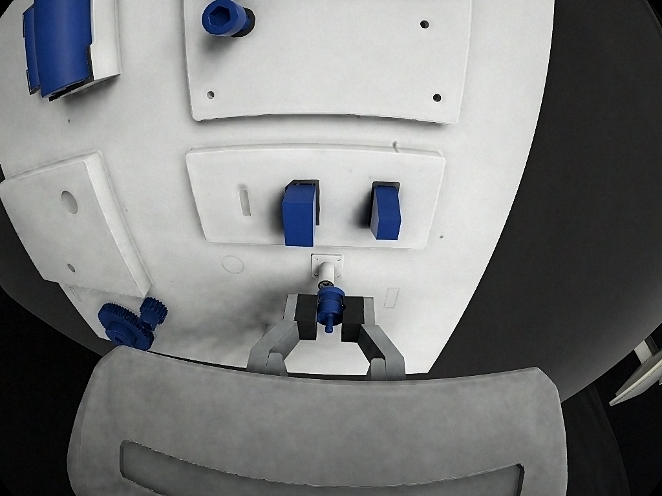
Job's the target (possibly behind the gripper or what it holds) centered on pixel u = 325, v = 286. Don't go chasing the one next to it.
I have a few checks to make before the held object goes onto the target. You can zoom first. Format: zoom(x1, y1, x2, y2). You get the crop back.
zoom(290, 260, 390, 360)
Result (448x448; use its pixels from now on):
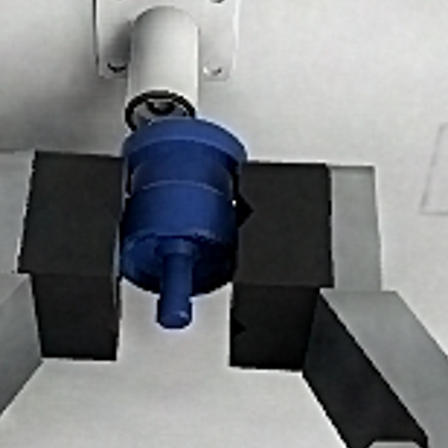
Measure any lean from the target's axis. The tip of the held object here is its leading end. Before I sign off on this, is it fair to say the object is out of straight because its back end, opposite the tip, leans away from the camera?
Yes
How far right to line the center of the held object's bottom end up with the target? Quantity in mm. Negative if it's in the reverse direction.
-3
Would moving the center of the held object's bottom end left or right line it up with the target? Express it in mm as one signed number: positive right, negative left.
-3
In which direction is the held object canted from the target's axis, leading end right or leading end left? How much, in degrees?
right, 1°
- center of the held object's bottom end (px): [183, 156]
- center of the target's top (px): [160, 119]
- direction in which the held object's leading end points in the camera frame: [0.05, -0.66, 0.75]
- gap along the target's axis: 6 mm
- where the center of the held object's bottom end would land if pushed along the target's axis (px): [184, 119]
